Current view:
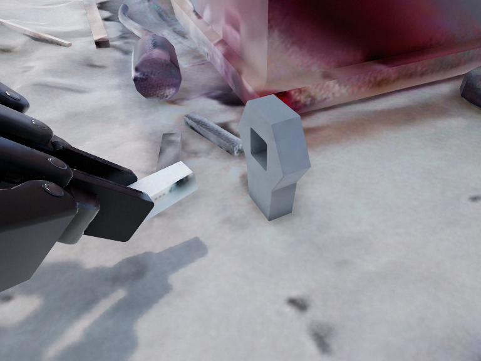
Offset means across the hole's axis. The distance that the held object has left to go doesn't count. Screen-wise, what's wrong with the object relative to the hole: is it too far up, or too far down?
It's too far down on the screen.

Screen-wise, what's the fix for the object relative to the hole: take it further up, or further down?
Take it further up on the screen.

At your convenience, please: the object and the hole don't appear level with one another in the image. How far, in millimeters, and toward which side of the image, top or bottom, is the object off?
Toward the bottom, 1.6 mm

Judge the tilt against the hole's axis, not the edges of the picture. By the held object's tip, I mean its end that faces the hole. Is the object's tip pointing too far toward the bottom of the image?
No

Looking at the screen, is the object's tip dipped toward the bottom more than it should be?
No

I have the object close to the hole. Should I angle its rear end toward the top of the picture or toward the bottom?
Top
